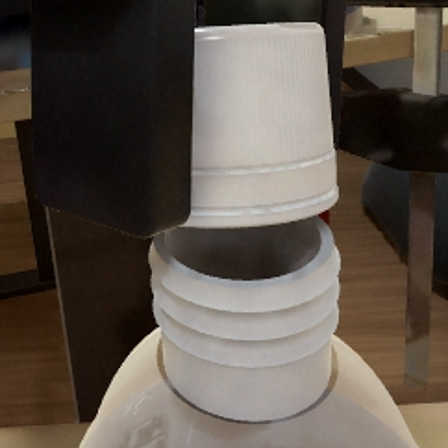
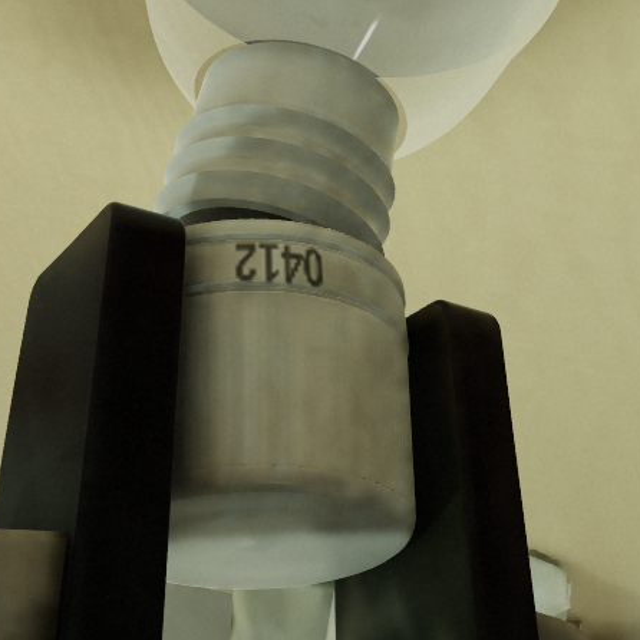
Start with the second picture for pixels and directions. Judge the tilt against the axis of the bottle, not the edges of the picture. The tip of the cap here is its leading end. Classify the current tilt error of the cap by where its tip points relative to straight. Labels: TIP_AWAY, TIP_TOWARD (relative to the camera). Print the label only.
TIP_AWAY
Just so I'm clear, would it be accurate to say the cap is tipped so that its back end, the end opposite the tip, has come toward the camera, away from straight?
Yes
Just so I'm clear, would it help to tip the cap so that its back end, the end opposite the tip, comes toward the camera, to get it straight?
No
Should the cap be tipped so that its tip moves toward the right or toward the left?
Its tip should move toward the right.
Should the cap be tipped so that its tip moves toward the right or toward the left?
Its tip should move toward the right.
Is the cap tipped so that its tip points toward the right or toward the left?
Its tip points toward the left.
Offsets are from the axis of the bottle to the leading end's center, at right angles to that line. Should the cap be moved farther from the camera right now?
Yes
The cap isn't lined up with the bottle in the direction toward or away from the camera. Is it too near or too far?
Too near
